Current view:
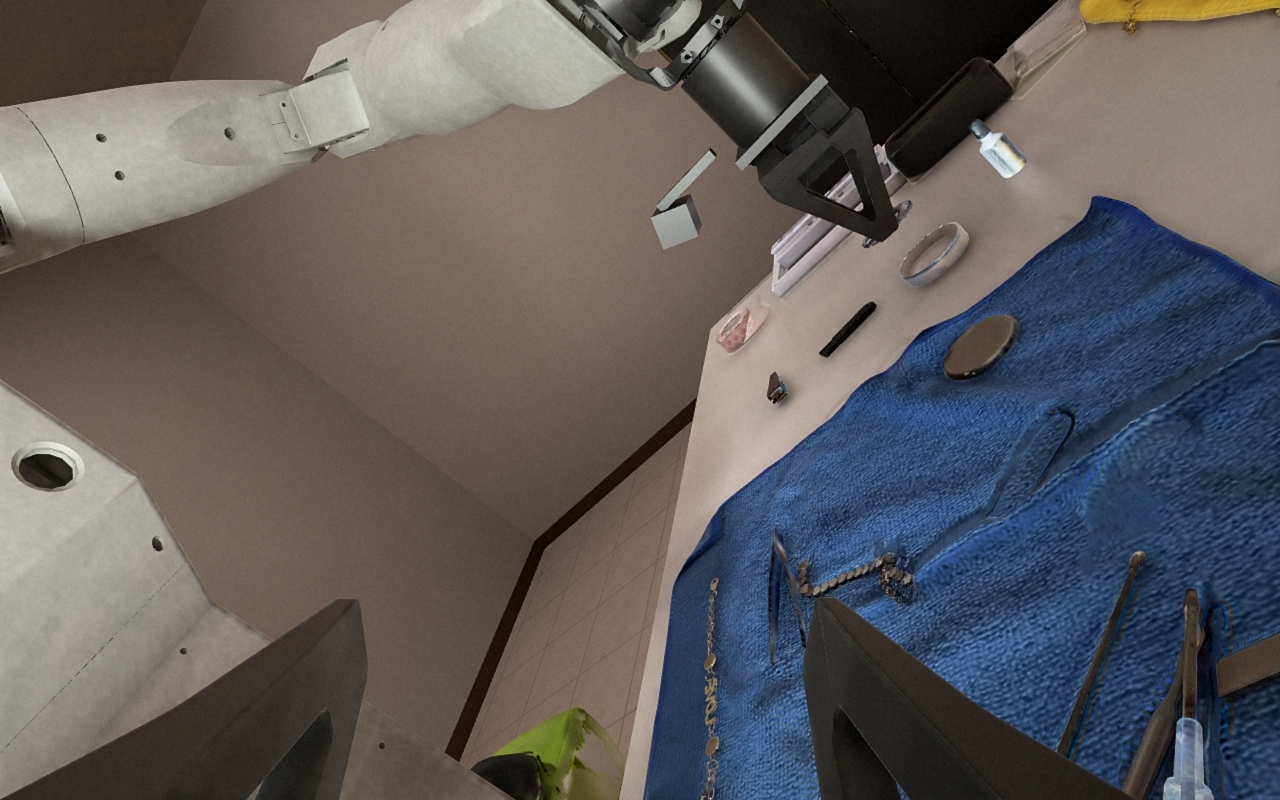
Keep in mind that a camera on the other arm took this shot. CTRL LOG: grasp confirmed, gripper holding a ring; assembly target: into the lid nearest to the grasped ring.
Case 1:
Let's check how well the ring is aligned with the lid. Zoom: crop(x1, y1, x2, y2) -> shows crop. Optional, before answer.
crop(800, 150, 970, 320)
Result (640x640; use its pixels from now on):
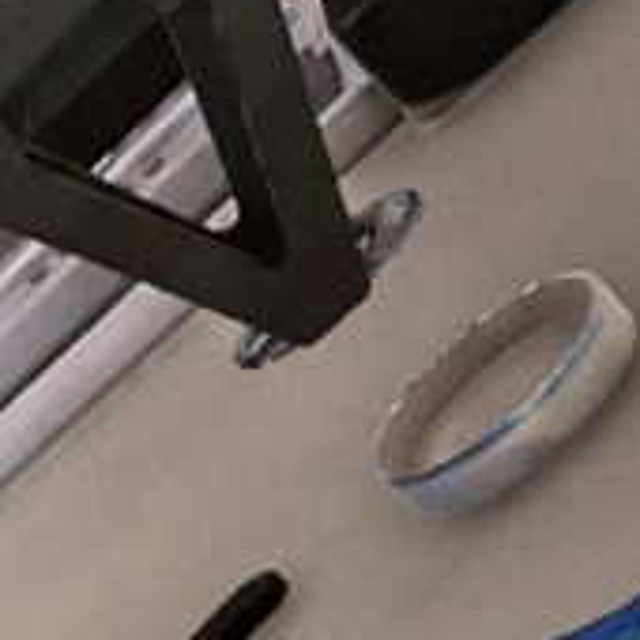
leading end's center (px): [332, 287]
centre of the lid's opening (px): [482, 377]
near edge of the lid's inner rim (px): [516, 410]
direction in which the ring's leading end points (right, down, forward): [0.75, 0.64, 0.17]
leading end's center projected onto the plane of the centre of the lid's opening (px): [450, 405]
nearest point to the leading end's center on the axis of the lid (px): [364, 257]
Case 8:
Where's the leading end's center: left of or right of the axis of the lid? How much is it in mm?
6.9 mm left
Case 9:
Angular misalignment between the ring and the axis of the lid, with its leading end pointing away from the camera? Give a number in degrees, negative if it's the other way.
-3.1
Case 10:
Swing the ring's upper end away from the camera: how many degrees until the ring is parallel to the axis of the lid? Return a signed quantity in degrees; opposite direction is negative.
-3.1
